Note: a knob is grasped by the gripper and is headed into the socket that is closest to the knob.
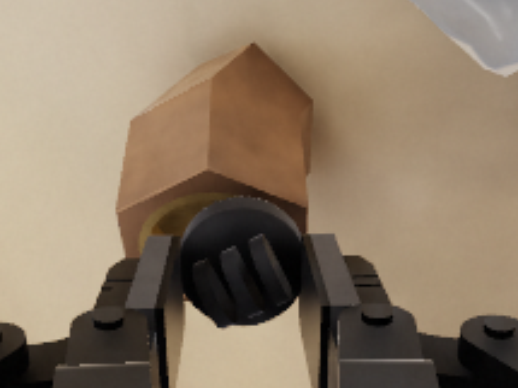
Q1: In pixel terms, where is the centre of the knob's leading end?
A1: (242, 253)

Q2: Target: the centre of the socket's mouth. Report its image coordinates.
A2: (214, 248)

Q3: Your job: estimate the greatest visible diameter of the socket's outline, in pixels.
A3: 132

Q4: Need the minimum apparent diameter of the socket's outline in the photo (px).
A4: 89

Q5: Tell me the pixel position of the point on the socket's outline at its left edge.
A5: (148, 247)

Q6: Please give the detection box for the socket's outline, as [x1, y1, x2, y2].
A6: [148, 200, 280, 289]

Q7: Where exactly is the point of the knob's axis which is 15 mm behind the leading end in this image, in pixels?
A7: (242, 284)

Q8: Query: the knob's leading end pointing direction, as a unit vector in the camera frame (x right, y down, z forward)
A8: [-0.03, -0.31, 0.95]

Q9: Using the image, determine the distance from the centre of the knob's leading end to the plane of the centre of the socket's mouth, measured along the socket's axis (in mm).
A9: 9.0

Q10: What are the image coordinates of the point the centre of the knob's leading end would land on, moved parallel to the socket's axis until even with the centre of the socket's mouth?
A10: (241, 224)

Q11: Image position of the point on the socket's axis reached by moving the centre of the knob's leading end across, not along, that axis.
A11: (213, 277)

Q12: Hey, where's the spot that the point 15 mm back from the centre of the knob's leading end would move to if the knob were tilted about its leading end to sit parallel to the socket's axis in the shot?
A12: (242, 308)

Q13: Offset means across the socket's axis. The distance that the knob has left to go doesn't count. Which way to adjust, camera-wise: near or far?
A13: Far.

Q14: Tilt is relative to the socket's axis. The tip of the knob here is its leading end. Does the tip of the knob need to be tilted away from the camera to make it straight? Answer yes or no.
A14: no

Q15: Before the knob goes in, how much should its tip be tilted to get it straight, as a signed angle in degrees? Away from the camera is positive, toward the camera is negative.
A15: -24.0°

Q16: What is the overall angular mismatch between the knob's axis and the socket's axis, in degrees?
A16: 24.0
